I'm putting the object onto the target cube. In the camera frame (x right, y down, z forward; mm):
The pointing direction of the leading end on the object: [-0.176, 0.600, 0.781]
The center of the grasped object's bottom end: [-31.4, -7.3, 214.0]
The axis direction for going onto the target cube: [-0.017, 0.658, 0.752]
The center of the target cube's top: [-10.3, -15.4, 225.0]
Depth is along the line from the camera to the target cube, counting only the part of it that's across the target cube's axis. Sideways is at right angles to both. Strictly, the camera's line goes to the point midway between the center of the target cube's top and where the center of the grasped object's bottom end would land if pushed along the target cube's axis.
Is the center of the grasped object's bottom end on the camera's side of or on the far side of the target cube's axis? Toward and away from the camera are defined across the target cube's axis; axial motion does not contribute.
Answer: camera's side

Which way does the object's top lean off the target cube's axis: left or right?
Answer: right

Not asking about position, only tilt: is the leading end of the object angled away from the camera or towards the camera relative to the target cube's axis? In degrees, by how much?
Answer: 5 degrees away

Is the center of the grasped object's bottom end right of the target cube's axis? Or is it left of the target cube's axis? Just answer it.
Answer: left
